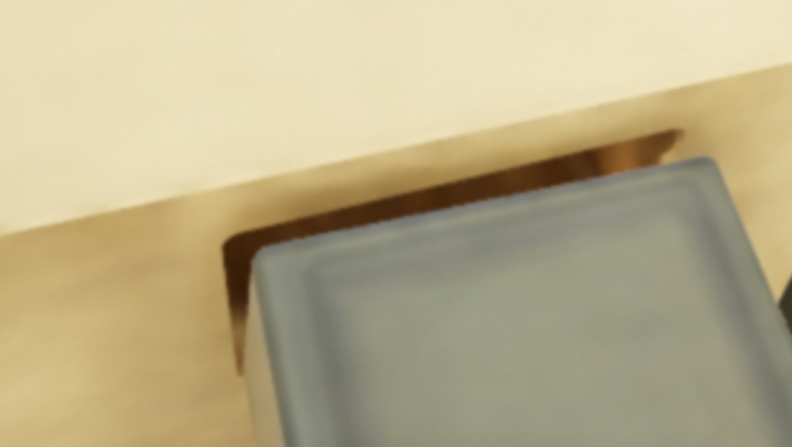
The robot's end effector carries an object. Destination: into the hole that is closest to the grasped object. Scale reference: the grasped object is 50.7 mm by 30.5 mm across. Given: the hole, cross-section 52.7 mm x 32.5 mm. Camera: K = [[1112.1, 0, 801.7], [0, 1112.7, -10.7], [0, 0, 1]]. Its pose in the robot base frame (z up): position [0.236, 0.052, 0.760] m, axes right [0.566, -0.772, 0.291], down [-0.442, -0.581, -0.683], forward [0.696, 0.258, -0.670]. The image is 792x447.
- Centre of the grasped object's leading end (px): (484, 253)
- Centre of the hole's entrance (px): (467, 250)
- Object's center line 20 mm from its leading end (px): (534, 419)
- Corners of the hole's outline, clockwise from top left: (220, 237), (688, 125), (639, 260), (237, 381)
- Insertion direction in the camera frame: [-0.45, -0.71, 0.53]
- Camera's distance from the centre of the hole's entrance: 14.6 cm
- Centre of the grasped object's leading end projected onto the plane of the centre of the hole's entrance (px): (472, 220)
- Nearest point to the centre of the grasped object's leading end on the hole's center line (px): (478, 283)

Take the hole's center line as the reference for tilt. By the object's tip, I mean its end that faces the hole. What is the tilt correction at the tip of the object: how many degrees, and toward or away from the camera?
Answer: 6° away from the camera

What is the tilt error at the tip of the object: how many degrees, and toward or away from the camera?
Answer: 6° toward the camera

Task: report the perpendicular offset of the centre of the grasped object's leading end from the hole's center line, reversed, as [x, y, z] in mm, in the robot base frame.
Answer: [0.0, 0.0, -6.9]

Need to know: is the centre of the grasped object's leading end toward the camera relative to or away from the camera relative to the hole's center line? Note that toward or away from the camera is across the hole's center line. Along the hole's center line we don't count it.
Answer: Toward

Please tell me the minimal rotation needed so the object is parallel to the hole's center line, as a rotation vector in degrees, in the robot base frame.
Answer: [-5, 3, 1]

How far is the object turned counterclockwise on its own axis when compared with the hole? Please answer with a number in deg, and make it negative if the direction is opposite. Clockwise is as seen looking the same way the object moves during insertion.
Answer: -3

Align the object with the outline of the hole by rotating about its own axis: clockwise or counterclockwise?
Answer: Counterclockwise

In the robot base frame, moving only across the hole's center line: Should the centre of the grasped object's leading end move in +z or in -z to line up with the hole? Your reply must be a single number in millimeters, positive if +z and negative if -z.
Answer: -6.9

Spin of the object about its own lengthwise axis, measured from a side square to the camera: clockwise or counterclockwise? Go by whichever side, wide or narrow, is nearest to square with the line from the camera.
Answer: Clockwise

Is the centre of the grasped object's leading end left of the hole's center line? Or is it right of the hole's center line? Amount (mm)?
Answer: Right, 1.7 mm

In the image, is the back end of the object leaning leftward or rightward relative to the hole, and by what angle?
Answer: Leftward, 3°
